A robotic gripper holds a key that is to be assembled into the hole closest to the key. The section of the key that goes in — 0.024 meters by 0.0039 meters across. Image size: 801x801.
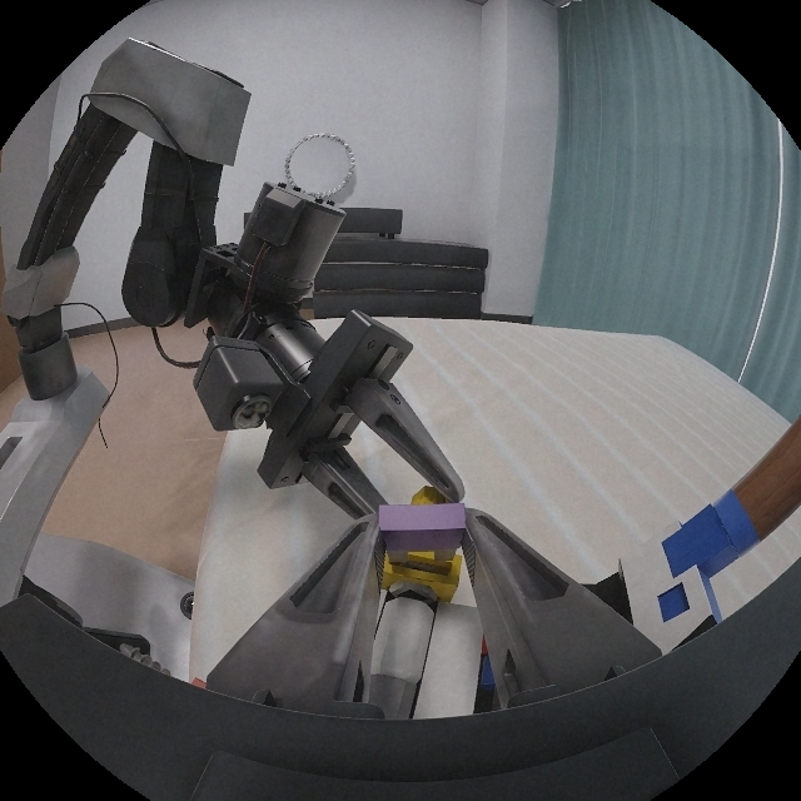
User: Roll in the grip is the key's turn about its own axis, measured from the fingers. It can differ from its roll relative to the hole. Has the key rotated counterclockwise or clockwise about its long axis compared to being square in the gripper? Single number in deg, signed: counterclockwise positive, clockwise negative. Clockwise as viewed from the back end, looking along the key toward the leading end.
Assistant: -2
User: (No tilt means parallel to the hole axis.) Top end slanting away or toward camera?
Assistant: toward
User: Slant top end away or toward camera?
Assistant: away
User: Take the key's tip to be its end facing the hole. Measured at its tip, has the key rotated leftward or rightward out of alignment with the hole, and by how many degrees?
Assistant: Rightward, 3°
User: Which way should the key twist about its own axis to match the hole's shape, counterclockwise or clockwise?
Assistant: clockwise
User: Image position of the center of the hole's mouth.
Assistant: (420, 563)
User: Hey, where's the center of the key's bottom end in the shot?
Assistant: (421, 559)
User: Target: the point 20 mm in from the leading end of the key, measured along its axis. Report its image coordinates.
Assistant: (421, 543)
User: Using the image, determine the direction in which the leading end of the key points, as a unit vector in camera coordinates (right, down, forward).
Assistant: [0.05, 0.69, 0.72]
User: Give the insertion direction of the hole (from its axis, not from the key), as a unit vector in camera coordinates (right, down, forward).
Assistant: [-0.07, 0.86, 0.51]
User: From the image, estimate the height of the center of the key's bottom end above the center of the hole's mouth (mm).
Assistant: 3
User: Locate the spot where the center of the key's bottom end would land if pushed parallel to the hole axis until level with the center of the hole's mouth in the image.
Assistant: (420, 563)
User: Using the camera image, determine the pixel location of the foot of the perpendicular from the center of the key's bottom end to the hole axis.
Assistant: (421, 559)
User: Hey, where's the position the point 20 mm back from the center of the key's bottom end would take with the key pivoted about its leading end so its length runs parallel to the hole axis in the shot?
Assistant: (428, 529)
